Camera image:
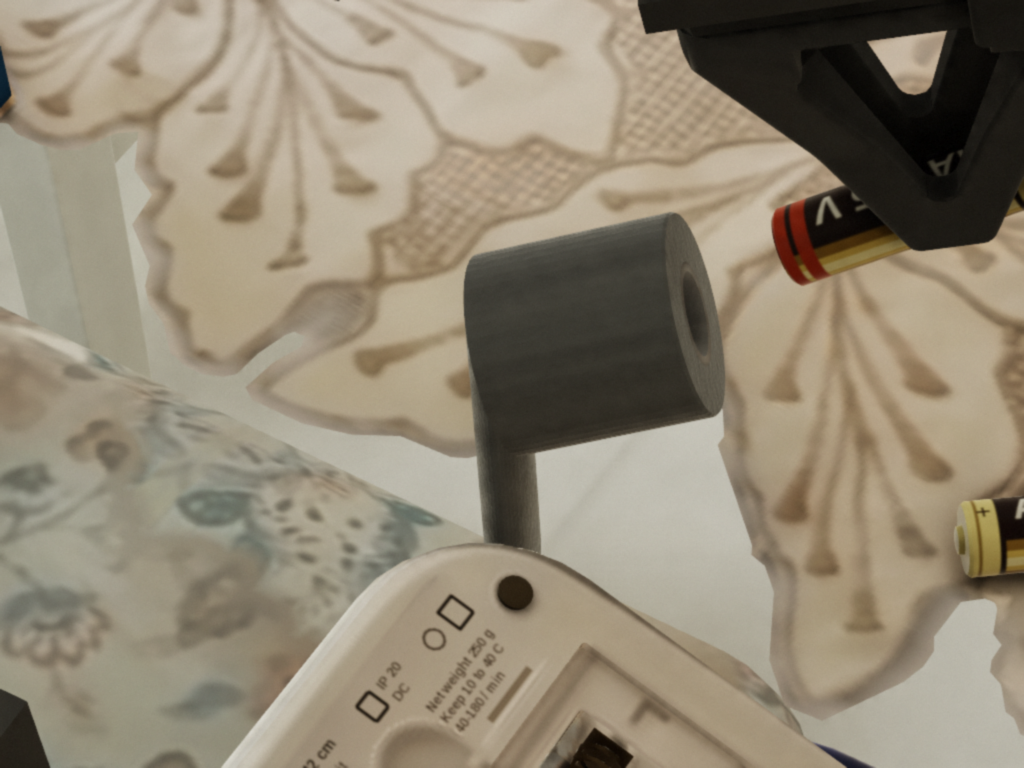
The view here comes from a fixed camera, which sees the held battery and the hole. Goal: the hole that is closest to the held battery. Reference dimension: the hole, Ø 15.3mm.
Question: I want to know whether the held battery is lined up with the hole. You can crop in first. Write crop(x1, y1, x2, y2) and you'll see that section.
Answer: crop(610, 130, 950, 470)
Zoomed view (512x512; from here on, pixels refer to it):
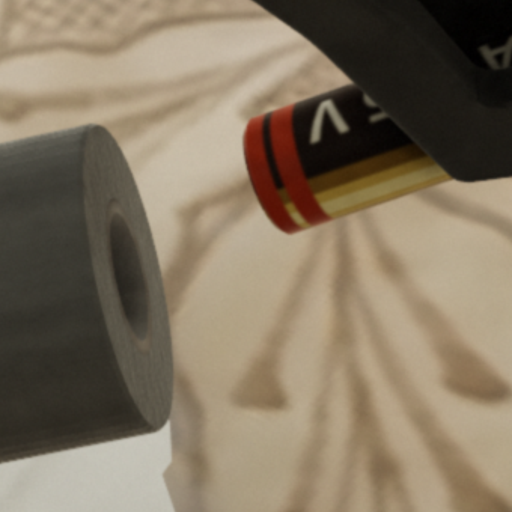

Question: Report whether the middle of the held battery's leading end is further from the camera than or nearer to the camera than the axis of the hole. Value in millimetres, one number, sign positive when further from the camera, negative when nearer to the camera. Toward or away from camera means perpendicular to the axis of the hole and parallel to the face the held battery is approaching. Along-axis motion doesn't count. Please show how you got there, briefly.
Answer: Leading end at [265, 178], hole at [129, 276]
Gap along the axis ≈ 19.4 mm
Pushed straight in, it lands at [103, 213]
Its miss has a component of 12.0 px nearer to the camera
Scale that way ≈ 1.83 px/mm
Offset = 12.0 / 1.83 = 6.6 mm
Final answer: -6.6

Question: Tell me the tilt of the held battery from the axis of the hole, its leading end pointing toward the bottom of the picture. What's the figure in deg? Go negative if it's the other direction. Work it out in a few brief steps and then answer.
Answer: Leading end at [265, 178]
10 mm back along its center line: [345, 150]
If it were straight, that would be at [350, 160]
The difference has a component of 10.2 px toward the top of the picture
At about 8.78 px/mm, that's 10.2 / 8.78 = 1.2 mm
Its tail end leans asin(1.2 / 10) = 7° that way, so its leading end points toward the bottom of the picture
Final answer: 7

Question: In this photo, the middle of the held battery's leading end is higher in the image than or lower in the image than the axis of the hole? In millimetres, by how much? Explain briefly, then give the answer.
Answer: Leading end at [265, 178], hole at [129, 276]
Gap along the axis ≈ 19.4 mm
Pushed straight in, it lands at [103, 213]
Its miss has a component of 67.6 px toward the top of the picture
Scale that way ≈ 8.61 px/mm
Offset = 67.6 / 8.61 = 7.9 mm
Final answer: higher, 7.9 mm

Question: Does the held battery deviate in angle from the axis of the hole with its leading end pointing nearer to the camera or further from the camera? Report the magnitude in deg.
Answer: further, 7 degrees

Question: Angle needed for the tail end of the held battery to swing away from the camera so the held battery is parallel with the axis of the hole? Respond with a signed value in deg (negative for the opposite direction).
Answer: 7

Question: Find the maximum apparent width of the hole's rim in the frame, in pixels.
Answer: 130 px

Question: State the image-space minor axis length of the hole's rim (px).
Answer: 28 px

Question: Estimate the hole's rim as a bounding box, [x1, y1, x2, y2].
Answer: [110, 213, 148, 340]

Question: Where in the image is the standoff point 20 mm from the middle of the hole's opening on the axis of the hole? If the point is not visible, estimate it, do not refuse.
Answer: [294, 241]

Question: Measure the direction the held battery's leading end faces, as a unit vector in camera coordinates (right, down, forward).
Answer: [-0.88, 0.30, 0.37]

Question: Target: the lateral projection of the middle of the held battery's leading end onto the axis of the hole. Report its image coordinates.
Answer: [289, 243]
